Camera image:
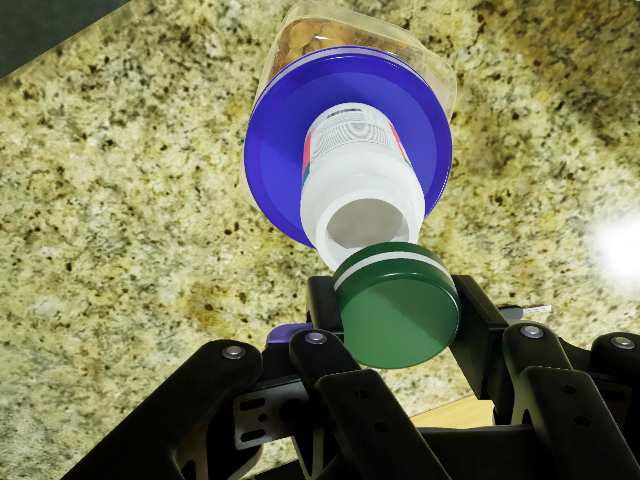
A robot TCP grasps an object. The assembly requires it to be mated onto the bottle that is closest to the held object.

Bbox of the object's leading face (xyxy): [328, 241, 451, 337]
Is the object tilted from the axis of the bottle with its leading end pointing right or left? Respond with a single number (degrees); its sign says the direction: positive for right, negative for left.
-1
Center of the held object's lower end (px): (389,292)
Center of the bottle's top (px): (367,237)
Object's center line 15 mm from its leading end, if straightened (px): (395,321)
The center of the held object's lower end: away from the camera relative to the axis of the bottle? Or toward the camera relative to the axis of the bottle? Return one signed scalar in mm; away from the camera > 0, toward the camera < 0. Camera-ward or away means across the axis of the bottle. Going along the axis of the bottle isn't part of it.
+1.6
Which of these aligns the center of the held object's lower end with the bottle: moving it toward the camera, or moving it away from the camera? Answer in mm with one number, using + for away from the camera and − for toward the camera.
-1.6
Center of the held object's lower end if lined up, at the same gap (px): (376,290)
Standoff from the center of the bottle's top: 36.1 mm
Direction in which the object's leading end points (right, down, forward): [-0.04, -0.56, 0.83]
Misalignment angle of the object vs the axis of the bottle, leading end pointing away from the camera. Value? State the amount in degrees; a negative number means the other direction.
-7
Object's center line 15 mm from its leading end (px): (397,325)
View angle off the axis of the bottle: 28°
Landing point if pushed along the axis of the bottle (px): (377,238)
